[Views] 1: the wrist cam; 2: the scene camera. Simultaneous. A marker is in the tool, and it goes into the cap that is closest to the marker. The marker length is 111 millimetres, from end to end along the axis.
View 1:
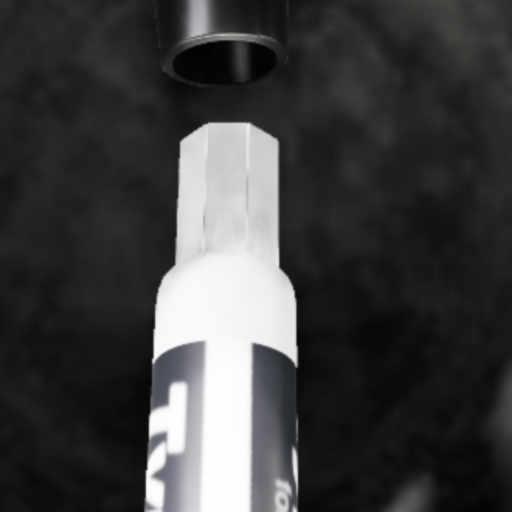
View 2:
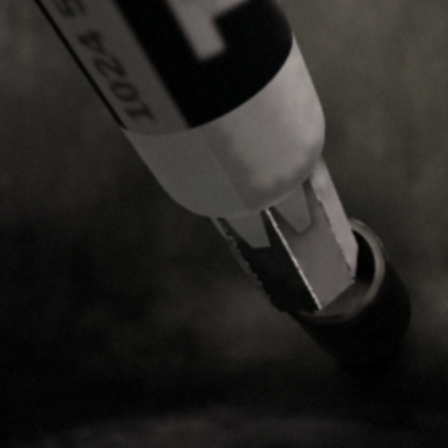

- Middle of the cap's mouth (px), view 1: [224, 63]
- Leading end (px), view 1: [230, 152]
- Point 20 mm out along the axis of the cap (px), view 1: [234, 219]
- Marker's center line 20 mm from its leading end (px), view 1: [226, 292]
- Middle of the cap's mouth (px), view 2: [327, 268]
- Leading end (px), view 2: [306, 266]
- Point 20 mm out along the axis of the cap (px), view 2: [285, 211]
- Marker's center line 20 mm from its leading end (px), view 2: [244, 149]
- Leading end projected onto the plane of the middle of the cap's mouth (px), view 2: [326, 290]
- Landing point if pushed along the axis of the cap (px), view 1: [225, 73]
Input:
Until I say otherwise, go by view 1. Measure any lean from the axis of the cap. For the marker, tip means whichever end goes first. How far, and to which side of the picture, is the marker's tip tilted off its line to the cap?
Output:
4° to the right
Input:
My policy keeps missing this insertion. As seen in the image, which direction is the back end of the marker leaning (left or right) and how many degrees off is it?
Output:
Left, 4 degrees
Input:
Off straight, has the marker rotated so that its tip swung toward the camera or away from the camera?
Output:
Away from the camera
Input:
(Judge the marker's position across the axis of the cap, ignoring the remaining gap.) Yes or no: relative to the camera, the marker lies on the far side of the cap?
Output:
Yes
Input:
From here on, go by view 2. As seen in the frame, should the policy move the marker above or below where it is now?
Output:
Above
